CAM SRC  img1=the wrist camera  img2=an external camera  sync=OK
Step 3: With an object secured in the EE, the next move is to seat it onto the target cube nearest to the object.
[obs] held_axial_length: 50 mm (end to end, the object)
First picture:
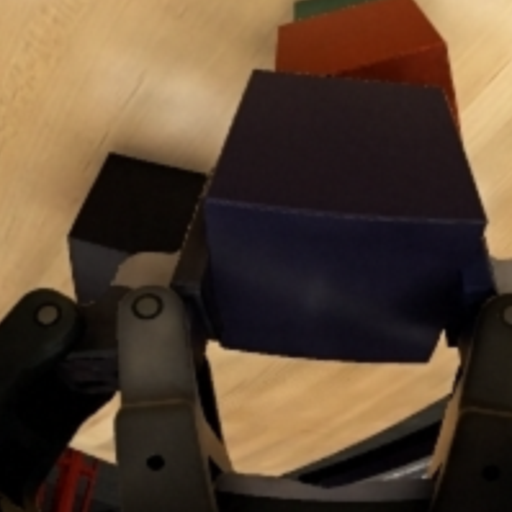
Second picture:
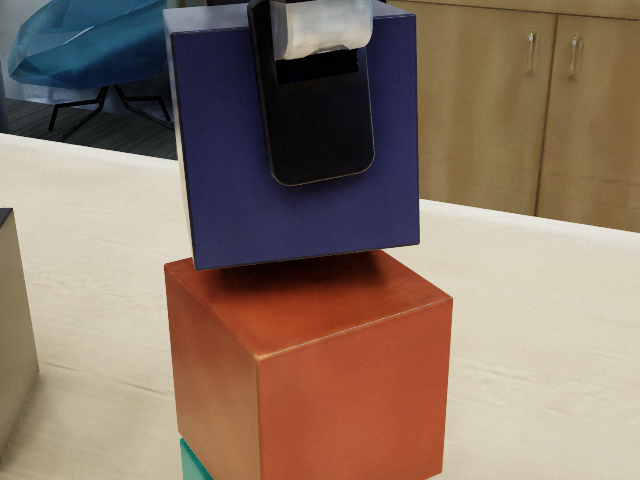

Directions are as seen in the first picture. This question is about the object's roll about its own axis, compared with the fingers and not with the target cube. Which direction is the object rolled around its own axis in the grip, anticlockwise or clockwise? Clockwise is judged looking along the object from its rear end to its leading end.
Clockwise
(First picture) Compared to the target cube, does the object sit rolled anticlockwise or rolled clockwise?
Clockwise
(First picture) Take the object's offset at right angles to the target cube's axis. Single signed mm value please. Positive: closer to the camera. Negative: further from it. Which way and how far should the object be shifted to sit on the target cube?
-3.1
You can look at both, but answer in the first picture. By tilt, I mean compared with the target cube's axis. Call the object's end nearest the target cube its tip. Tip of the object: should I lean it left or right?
Left.
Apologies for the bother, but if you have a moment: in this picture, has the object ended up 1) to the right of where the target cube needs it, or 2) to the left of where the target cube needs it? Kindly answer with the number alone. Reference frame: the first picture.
2
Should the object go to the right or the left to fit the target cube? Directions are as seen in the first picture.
It should go to the right.
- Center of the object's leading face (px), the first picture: (339, 156)
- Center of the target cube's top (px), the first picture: (378, 139)
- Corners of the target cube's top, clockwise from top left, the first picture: (270, 88), (447, 40), (469, 178), (319, 219)
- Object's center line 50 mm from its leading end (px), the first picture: (333, 302)
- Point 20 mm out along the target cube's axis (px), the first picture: (390, 180)
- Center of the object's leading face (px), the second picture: (292, 224)
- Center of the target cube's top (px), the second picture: (303, 279)
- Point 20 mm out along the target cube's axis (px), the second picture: (302, 200)
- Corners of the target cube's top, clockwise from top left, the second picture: (161, 262), (339, 218), (456, 297), (256, 359)
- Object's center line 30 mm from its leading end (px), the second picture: (283, 100)
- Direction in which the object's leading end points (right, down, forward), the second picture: [0.05, 0.94, 0.34]
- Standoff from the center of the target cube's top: 8.6 mm
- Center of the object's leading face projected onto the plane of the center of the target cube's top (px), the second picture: (292, 256)
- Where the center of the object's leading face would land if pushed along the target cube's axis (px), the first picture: (336, 139)
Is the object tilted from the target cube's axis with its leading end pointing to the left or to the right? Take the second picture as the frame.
Right
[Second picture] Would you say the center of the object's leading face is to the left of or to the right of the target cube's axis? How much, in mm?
Left, 2.5 mm
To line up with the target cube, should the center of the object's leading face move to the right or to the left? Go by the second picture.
Right
